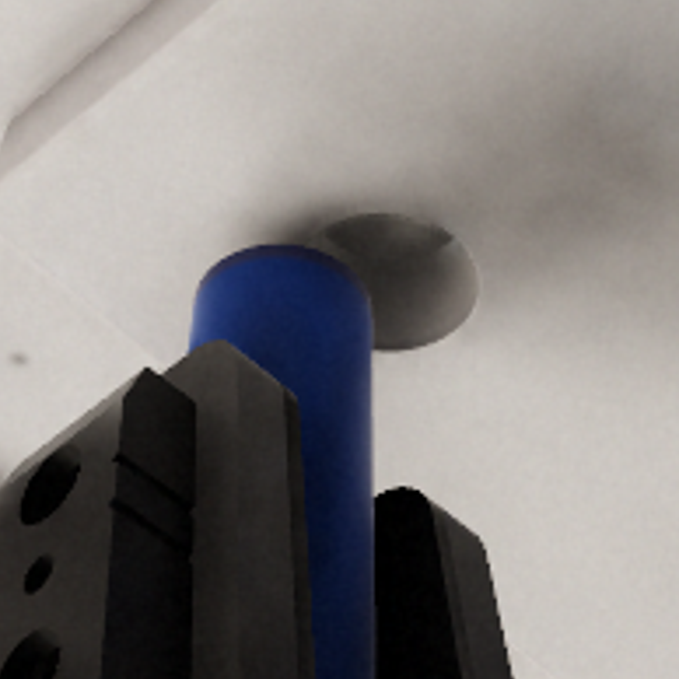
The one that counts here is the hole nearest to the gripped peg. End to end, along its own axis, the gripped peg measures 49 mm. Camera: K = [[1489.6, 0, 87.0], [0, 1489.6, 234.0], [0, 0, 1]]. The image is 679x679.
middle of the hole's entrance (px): [384, 285]
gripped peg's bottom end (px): [282, 307]
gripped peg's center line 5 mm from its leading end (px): [279, 345]
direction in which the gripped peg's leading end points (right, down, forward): [0.14, -0.65, 0.75]
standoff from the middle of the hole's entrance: 0.004 m
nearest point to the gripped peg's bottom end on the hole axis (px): [383, 315]
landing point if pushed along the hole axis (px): [285, 277]

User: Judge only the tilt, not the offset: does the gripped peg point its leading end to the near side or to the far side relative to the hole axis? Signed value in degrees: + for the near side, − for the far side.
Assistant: 1.2

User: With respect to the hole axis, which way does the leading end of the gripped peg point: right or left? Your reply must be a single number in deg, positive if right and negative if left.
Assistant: -2.6
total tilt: 2.9°
